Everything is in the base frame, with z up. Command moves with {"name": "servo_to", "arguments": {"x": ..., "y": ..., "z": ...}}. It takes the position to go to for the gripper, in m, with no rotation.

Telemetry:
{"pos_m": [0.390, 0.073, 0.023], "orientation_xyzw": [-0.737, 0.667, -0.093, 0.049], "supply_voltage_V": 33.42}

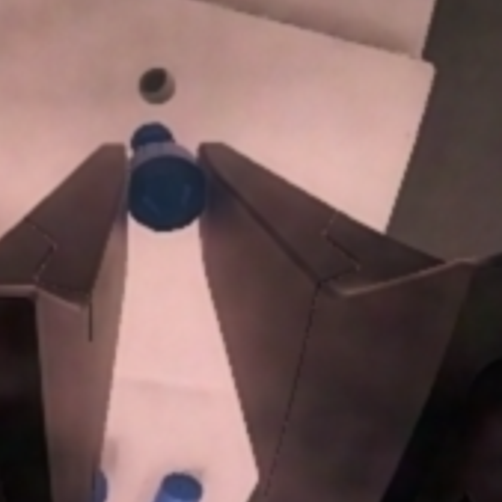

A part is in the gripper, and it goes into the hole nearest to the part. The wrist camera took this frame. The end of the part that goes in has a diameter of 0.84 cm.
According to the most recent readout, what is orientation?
[-0.737, 0.667, -0.093, 0.049]

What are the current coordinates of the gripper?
[0.390, 0.073, 0.023]
